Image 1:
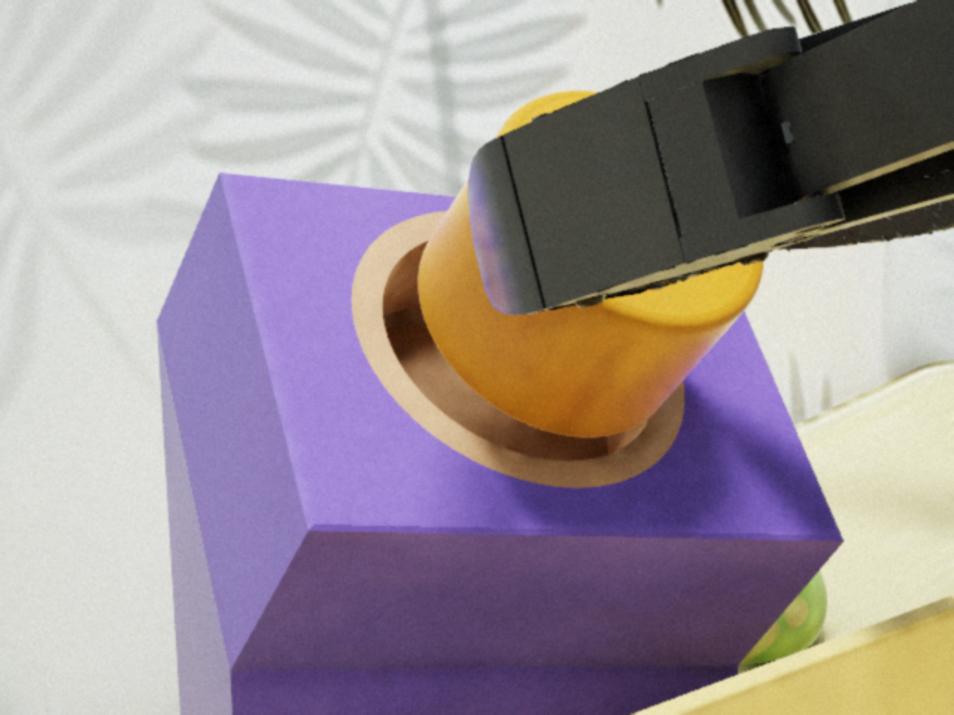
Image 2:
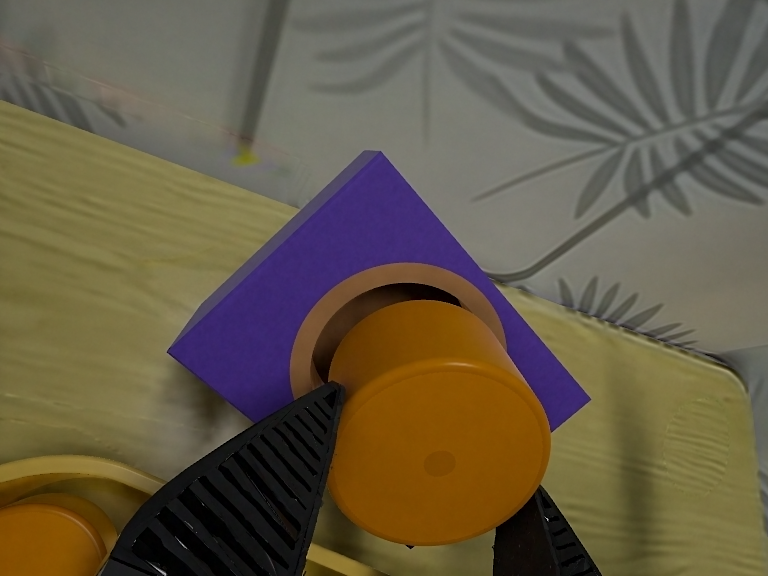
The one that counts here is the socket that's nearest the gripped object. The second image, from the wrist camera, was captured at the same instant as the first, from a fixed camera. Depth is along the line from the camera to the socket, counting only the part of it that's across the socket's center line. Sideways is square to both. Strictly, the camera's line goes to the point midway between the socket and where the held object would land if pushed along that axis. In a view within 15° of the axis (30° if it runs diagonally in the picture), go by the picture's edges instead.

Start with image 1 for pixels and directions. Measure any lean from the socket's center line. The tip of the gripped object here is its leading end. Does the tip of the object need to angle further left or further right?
Further right

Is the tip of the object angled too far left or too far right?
Too far left

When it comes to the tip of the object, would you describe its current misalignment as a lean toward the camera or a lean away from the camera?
Away

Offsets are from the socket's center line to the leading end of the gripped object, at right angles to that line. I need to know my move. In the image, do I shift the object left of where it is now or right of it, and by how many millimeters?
Left of it, 2 mm

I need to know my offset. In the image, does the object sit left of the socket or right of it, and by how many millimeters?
Right of it, 2 mm

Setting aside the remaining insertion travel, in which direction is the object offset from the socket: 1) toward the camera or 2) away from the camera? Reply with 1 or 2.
2

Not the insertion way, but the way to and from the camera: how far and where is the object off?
4 mm too far from the camera

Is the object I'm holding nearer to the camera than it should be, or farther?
It's farther than it should be.
